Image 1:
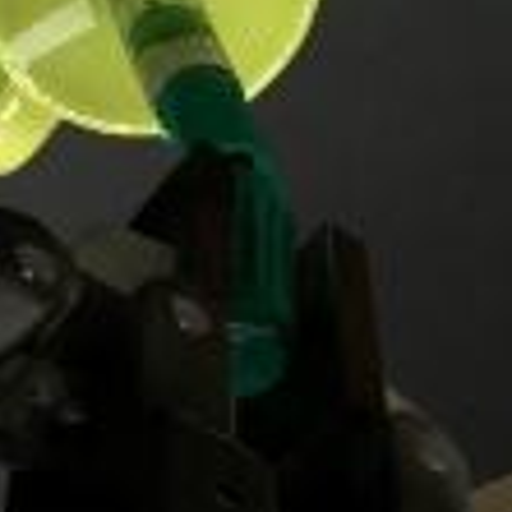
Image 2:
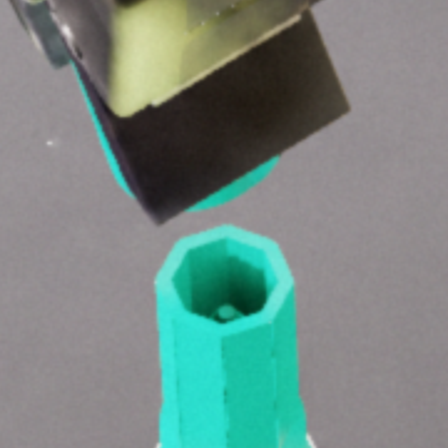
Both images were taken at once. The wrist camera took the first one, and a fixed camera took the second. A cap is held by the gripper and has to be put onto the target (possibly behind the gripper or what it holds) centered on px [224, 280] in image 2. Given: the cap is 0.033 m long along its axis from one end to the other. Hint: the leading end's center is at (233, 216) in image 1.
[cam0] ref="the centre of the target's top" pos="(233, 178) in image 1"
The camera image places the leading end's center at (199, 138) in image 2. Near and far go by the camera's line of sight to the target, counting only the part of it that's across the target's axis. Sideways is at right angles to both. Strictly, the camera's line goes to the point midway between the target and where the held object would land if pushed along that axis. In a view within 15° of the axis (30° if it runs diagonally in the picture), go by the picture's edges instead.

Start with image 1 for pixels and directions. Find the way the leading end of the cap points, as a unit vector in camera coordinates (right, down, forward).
[0.08, -0.46, 0.89]
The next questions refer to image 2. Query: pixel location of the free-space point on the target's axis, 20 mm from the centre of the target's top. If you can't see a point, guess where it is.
(217, 152)
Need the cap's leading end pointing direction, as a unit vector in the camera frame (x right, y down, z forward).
[0.26, 0.61, 0.75]
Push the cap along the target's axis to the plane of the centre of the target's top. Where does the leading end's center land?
(206, 250)
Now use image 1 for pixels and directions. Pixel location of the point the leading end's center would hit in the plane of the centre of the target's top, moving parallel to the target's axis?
(212, 166)
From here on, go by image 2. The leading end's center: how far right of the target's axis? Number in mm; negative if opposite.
-2
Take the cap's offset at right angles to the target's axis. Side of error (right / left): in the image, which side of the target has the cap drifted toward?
Left
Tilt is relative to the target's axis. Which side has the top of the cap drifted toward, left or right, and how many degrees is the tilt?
Left, 12°
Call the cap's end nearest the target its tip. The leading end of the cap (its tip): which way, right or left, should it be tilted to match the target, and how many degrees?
Left, 12°
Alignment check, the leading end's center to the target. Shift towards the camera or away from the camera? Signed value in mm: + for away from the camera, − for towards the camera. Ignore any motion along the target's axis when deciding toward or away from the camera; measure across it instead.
-4
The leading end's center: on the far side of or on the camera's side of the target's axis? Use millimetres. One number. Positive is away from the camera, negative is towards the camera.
4
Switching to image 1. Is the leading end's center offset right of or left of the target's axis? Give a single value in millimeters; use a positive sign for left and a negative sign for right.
2
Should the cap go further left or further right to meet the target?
right
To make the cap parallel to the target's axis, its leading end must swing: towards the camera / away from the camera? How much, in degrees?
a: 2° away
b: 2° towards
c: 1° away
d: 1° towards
a
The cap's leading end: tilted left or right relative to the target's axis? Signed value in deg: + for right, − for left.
12
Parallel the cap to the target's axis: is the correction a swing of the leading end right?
no
